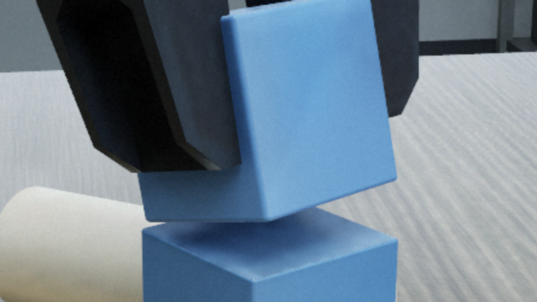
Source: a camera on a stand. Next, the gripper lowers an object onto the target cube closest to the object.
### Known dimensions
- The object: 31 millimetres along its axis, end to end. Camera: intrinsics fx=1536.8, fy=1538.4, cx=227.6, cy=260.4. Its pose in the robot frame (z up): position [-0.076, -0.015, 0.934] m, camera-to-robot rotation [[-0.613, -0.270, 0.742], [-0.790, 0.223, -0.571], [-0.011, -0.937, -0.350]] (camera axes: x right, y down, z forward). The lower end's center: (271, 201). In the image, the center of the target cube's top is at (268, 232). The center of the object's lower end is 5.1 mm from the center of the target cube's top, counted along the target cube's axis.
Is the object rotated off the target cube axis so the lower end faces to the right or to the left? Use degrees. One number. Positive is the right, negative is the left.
9
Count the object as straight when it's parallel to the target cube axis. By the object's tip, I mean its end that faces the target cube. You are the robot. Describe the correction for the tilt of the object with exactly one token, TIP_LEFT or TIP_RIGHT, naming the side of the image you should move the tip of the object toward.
TIP_LEFT
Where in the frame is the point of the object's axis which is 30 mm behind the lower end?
(240, 16)
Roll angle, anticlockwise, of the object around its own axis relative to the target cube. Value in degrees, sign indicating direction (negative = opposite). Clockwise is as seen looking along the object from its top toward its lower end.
6
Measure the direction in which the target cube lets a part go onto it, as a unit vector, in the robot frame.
[0.00, 0.00, -1.00]
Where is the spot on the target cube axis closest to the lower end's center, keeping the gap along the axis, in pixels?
(268, 202)
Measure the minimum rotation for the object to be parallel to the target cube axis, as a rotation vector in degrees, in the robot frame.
[1, -14, 0]
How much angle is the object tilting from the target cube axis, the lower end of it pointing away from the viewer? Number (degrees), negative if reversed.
-10
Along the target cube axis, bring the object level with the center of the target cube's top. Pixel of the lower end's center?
(271, 231)
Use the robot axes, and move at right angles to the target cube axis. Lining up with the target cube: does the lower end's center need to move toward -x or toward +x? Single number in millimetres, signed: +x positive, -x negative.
0.2
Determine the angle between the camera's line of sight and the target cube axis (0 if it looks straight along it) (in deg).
71°
